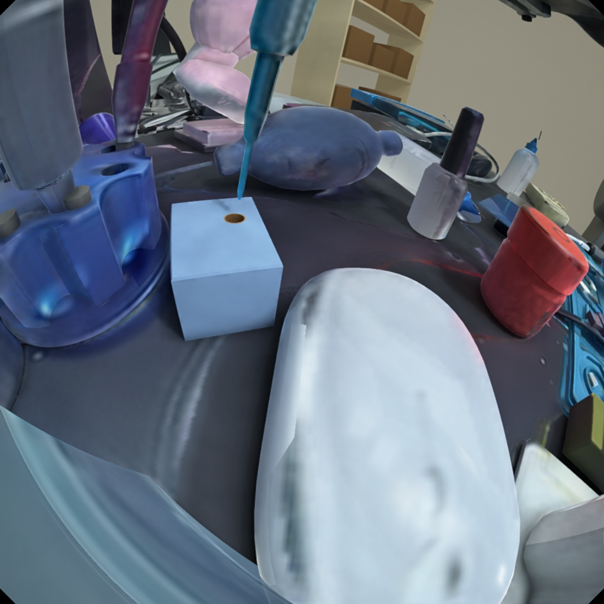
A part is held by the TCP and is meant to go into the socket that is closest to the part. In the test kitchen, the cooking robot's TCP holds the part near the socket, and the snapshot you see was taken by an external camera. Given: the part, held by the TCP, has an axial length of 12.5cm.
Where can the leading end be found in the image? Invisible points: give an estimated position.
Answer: (239, 199)

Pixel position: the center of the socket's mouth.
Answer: (234, 218)

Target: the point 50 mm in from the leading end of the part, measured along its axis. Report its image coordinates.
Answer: (278, 25)

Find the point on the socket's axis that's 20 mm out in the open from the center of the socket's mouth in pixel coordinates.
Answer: (238, 154)

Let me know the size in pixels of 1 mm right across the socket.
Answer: 3.4

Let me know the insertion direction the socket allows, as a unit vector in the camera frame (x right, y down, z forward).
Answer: [-0.17, 0.67, 0.72]

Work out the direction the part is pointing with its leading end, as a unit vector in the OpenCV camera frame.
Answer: [-0.26, 0.70, 0.67]

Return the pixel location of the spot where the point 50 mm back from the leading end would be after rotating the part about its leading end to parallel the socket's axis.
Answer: (258, 21)

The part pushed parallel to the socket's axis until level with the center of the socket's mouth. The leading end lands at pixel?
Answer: (238, 215)

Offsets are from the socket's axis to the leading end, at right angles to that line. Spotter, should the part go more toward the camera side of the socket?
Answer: Yes

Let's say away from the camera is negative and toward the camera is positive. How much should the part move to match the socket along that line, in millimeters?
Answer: +1.8 mm

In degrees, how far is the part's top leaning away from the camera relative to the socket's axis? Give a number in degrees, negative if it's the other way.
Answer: +2
